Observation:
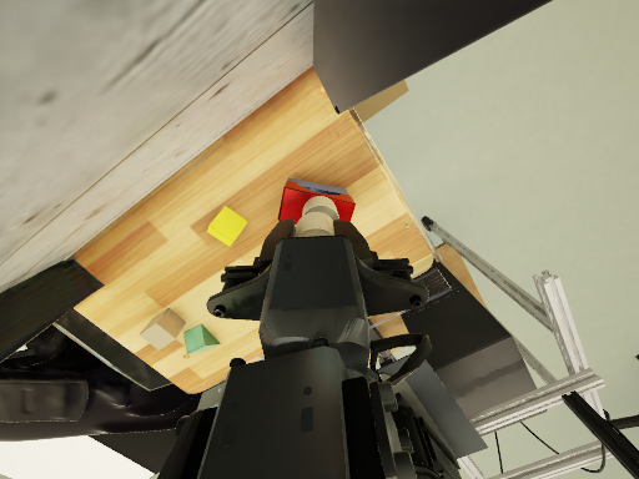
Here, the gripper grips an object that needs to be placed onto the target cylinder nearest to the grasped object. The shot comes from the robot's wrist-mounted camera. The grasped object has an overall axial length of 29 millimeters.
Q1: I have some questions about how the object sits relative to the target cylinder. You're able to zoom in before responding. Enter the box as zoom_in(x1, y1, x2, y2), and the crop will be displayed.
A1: zoom_in(250, 170, 380, 300)
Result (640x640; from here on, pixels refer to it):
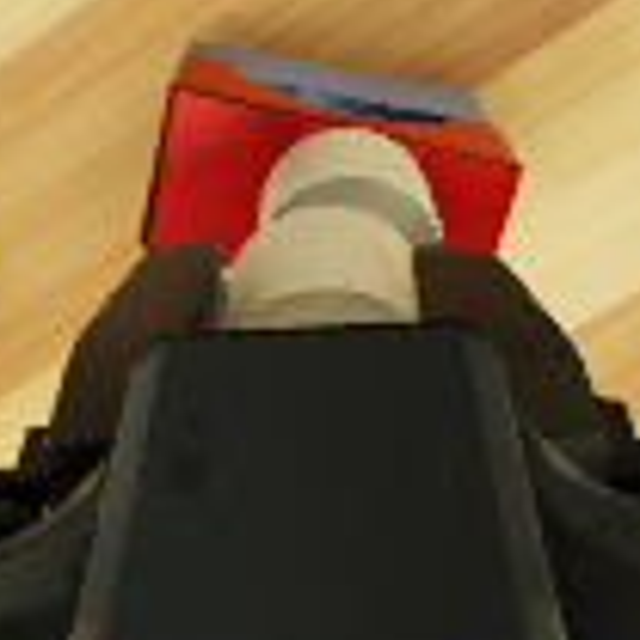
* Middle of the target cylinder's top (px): (351, 268)
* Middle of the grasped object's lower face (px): (327, 297)
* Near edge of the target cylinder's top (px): (345, 175)
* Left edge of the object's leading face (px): (228, 303)
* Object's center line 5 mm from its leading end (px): (327, 311)
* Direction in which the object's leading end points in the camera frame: [-0.02, -0.43, 0.90]
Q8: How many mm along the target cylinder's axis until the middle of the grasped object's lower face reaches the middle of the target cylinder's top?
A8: Unclear from this far: about 3 to 23 mm. A closer look would settle it.
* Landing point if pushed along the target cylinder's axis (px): (326, 280)
